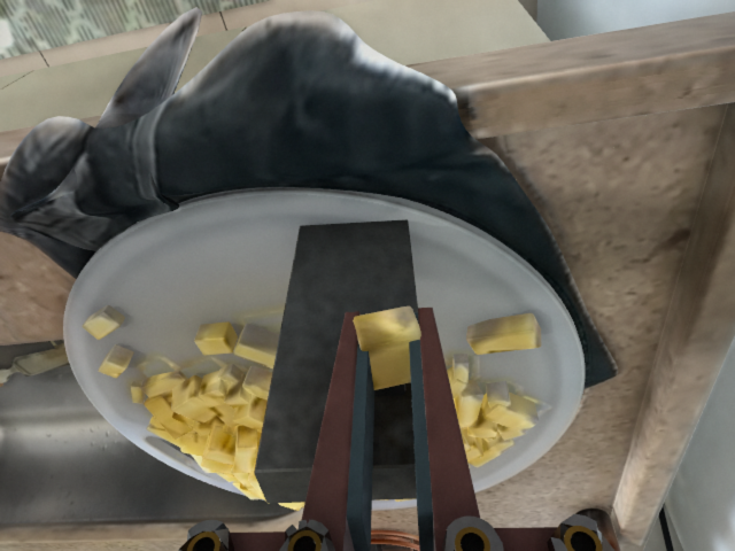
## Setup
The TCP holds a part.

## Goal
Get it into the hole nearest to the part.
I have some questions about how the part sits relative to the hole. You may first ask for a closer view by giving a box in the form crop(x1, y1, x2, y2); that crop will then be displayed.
crop(270, 270, 450, 450)
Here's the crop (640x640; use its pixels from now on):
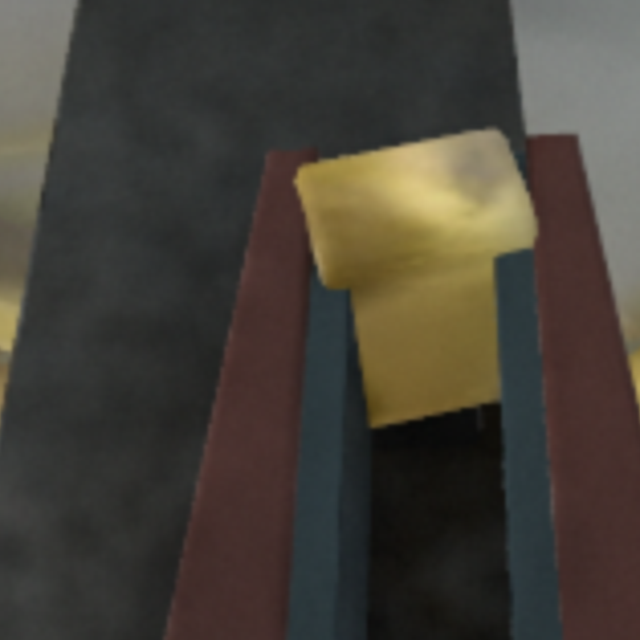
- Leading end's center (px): x=424, y=355
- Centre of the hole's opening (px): x=356, y=370
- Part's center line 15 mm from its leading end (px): x=418, y=237
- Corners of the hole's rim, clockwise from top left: x=240, y=300, x=472, y=290, x=483, y=446, x=231, y=456
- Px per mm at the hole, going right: 11.0
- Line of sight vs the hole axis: 38 deg
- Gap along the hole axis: 7.4 mm
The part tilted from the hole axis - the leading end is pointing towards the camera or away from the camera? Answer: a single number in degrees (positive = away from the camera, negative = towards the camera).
0
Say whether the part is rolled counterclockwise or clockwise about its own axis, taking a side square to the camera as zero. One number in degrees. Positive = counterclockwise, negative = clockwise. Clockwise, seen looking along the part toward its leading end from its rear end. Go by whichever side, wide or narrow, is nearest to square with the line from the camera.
12
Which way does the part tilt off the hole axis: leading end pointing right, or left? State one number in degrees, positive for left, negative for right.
0
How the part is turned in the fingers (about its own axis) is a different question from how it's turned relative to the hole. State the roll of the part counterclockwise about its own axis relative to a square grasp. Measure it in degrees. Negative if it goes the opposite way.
14
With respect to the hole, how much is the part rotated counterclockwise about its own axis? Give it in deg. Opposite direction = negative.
12
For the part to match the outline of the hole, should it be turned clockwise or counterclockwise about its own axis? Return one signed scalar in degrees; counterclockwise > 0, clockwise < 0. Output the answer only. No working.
-12
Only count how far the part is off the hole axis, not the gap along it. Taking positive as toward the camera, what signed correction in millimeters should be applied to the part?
-4.8 mm
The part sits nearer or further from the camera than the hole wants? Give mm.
Nearer, 4.8 mm.
